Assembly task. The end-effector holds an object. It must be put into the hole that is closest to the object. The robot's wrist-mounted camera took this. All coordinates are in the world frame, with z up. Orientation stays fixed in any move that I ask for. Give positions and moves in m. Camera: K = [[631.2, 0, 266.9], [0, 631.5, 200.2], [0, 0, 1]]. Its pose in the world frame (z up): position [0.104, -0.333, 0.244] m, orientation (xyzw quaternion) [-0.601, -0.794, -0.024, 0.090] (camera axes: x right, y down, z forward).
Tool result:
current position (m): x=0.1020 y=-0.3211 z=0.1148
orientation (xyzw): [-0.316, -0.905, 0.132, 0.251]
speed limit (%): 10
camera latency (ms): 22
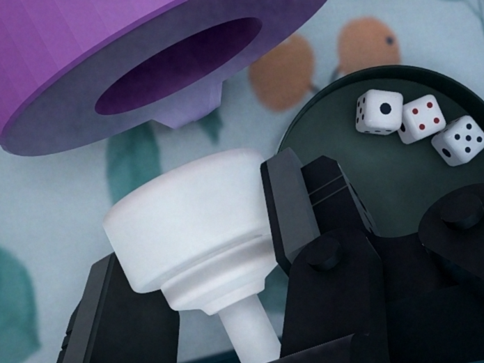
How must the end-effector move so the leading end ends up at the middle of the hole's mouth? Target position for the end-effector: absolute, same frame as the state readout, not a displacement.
x=0.0795 y=-0.3283 z=0.1198

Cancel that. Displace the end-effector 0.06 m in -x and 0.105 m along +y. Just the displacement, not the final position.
x=-0.0600 y=0.1050 z=0.0000
